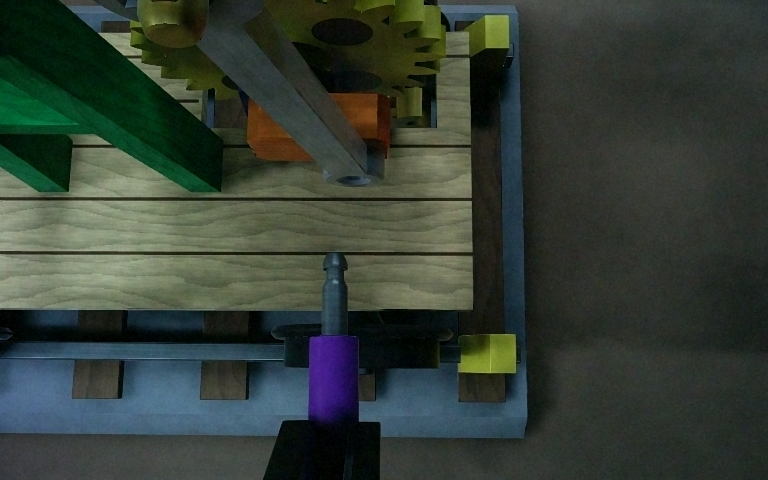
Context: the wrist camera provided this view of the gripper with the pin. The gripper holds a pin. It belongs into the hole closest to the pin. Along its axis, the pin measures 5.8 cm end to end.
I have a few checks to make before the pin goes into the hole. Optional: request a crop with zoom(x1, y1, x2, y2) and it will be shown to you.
zoom(230, 120, 510, 400)
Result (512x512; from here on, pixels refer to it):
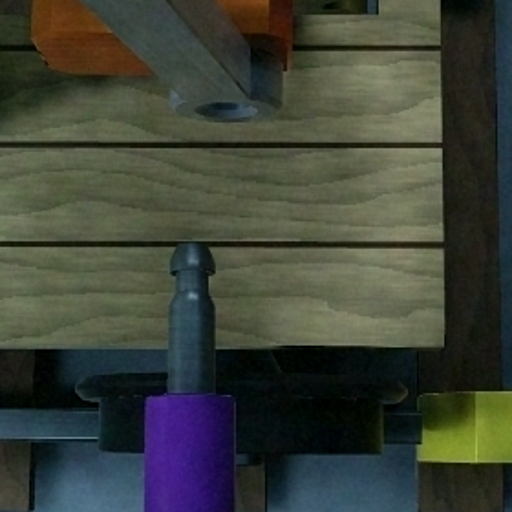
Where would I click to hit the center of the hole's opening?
(225, 110)
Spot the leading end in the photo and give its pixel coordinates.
(192, 245)
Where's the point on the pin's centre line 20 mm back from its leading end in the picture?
(191, 400)
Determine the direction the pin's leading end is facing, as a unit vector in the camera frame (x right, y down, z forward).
[-0.01, -0.97, 0.24]
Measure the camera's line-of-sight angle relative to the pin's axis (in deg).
77
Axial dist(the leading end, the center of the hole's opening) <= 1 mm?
No
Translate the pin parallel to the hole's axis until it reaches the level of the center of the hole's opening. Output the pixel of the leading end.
(194, 109)
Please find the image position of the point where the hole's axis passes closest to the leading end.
(224, 246)
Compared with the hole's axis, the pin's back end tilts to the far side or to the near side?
Near side
